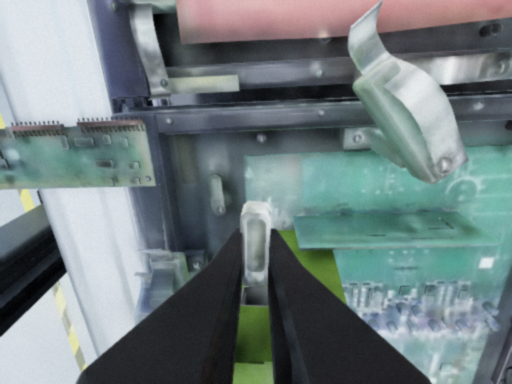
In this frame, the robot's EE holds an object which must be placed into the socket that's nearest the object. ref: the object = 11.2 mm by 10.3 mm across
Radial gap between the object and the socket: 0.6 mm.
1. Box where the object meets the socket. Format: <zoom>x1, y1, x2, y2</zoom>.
<zoom>160, 190, 350, 380</zoom>
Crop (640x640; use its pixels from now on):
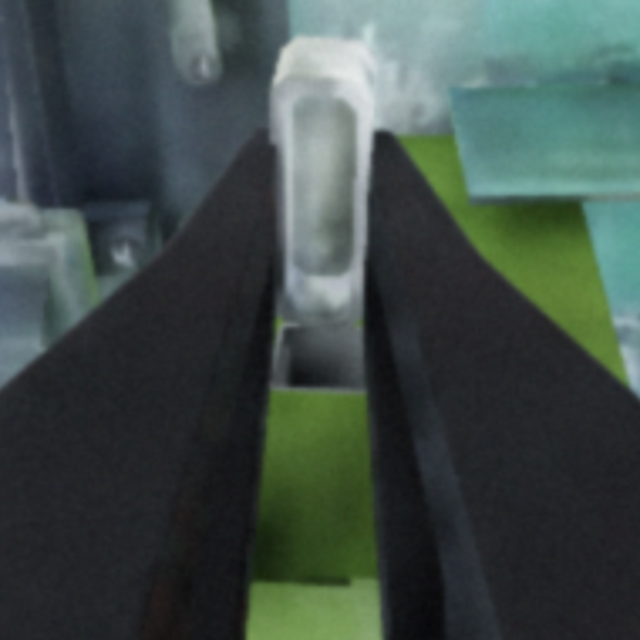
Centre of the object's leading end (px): (320, 296)
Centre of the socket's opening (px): (323, 356)
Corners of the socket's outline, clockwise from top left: (283, 326), (371, 329), (366, 390), (271, 386)
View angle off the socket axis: 48°
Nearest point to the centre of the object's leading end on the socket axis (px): (318, 283)
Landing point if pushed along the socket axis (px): (324, 371)
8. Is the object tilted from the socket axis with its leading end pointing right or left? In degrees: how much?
Left, 4°
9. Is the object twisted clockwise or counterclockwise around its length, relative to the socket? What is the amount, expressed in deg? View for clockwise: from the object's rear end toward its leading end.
0°
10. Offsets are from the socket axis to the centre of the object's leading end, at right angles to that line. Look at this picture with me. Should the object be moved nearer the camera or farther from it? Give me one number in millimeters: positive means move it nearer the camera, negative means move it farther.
-2.7 mm
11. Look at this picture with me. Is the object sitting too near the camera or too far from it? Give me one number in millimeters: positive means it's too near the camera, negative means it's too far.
+2.7 mm
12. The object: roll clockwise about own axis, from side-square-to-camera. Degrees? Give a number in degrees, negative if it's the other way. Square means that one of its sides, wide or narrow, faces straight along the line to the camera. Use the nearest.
+5
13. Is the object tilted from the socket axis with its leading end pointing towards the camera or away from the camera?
Away
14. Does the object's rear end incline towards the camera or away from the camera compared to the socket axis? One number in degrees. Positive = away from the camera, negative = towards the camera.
-6
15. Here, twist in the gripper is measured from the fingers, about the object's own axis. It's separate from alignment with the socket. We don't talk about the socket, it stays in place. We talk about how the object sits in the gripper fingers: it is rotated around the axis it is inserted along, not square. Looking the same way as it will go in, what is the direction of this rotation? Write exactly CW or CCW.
CW
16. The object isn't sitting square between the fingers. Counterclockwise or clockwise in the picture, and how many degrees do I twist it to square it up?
Counterclockwise, 5°
